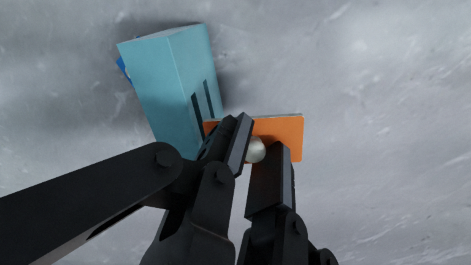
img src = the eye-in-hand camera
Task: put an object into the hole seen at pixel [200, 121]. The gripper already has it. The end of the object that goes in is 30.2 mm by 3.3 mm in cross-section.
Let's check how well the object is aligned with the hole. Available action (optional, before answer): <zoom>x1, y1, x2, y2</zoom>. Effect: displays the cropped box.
<zoom>170, 70, 330, 230</zoom>
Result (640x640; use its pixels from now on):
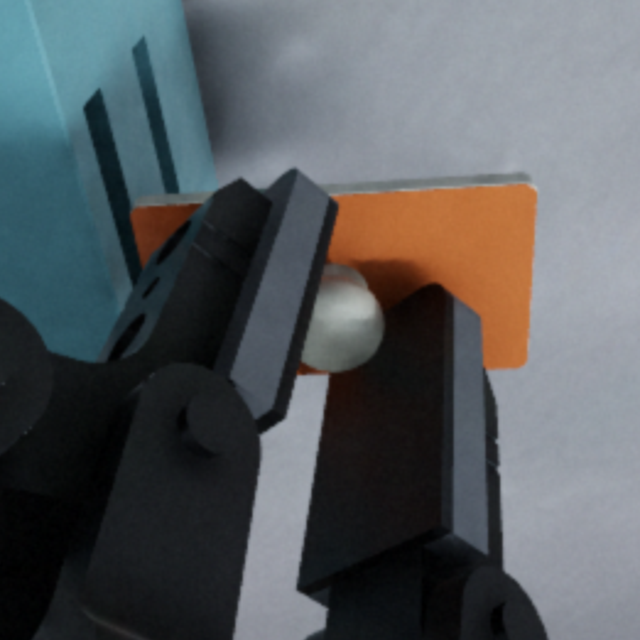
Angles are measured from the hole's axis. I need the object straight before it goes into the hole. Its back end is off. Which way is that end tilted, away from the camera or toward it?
Away from the camera.
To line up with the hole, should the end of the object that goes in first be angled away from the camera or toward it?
away
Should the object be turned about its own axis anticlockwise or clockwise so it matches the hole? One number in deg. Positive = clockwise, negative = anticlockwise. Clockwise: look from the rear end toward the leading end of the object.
0
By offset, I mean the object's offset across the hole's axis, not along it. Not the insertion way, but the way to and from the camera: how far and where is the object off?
3.4 mm too close to the camera
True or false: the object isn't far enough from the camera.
True
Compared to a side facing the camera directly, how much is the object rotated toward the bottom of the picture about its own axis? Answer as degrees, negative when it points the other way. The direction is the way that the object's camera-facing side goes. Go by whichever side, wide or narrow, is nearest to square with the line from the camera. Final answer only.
34
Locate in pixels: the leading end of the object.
[150, 292]
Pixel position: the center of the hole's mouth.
[120, 204]
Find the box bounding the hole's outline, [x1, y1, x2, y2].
[82, 86, 152, 312]
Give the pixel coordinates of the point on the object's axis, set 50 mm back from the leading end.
[506, 276]
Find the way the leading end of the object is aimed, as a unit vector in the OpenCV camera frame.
[-0.99, 0.05, 0.14]
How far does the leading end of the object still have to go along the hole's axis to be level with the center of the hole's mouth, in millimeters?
5.2 mm
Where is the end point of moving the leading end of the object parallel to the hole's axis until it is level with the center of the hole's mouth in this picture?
[116, 293]
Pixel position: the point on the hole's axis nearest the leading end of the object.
[153, 202]
